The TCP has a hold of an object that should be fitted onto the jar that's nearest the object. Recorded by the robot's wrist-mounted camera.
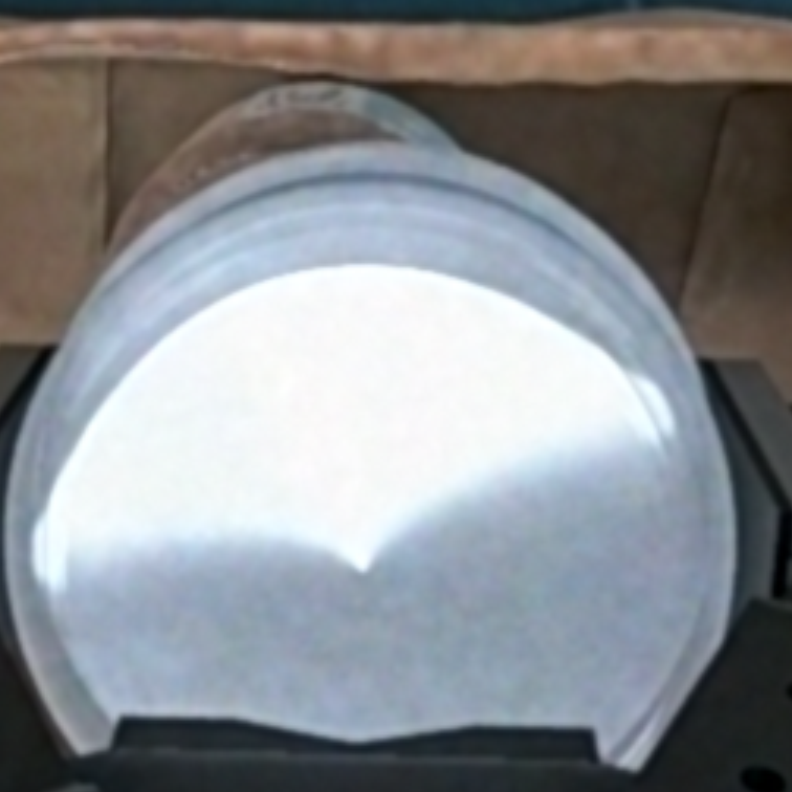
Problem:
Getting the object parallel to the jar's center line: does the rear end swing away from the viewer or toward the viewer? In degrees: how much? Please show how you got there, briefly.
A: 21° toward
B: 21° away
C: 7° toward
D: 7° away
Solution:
Leading end at [376, 454]
30 mm back along its center line: [367, 541]
If it were straight, that would be at [366, 577]
The difference has a component of 34.5 px toward the viewer
At about 10.12 px/mm, that's 34.5 / 10.12 = 3.4 mm
Its rear end leans asin(3.4 / 30) = 7° that way, so its leading end points away from the viewer
Answer: D
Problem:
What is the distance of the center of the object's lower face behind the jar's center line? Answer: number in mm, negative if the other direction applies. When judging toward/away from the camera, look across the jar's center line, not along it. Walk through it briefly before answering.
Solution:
Leading end at [376, 454], jar at [296, 346]
Gap along the axis ≈ 57.4 mm
Pushed straight on, it lands at [387, 313]
Its miss has a component of 49.2 px toward the viewer
Scale that way ≈ 6.2 px/mm
Offset = 49.2 / 6.2 = 7.9 mm
Answer: -7.9
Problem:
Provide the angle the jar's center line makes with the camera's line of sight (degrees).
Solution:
18
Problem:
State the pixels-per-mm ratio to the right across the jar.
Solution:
6.4
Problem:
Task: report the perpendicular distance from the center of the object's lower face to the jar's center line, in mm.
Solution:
15.1
